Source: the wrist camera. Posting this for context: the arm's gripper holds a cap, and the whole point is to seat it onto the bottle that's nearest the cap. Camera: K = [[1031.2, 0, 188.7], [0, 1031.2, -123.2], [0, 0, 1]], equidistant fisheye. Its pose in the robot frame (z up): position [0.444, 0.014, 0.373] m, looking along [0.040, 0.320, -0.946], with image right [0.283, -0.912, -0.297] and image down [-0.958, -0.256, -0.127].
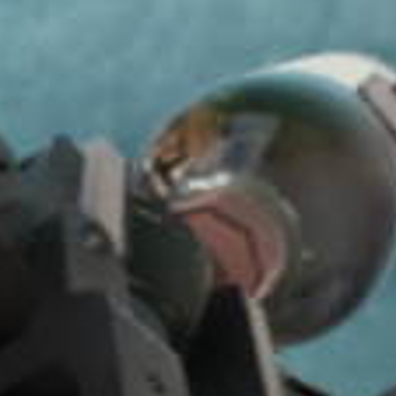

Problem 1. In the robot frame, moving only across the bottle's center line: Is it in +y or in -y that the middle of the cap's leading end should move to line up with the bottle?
-y
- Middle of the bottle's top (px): (199, 267)
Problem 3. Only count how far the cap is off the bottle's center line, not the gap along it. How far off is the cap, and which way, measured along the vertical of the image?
5.1 mm toward the top
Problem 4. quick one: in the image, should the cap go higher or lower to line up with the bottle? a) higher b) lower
b
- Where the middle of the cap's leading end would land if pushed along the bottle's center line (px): (159, 238)
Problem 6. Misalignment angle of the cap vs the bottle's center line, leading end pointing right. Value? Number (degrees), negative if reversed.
-1.8
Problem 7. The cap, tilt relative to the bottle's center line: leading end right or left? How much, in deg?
Left, 1.8°
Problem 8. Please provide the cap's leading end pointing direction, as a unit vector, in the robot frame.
[0.43, 0.16, -0.89]
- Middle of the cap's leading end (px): (128, 258)
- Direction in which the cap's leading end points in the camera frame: [0.23, -0.34, 0.91]
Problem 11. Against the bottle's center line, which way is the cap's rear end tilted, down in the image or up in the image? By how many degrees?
Down, 27.2°
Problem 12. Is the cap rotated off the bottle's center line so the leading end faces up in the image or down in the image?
Up
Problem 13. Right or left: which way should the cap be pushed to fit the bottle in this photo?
It should be pushed to the right.
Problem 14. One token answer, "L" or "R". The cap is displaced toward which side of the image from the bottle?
L
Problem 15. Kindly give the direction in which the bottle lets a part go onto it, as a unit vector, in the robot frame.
[0.00, 0.00, -1.00]
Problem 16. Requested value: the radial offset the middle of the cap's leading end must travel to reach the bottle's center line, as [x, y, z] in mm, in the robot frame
[-2.5, -8.9, 0.0]
